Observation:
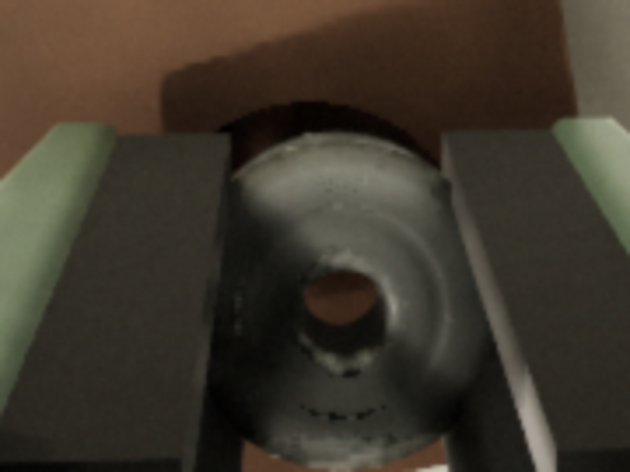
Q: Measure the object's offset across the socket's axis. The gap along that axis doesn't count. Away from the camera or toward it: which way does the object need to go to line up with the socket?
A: away

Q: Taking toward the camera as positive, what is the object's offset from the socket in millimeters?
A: 1 mm

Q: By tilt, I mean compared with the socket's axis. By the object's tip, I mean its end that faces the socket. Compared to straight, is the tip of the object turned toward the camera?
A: No

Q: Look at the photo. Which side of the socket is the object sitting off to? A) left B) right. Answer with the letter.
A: B

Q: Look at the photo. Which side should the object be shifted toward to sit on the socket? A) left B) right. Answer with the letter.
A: A
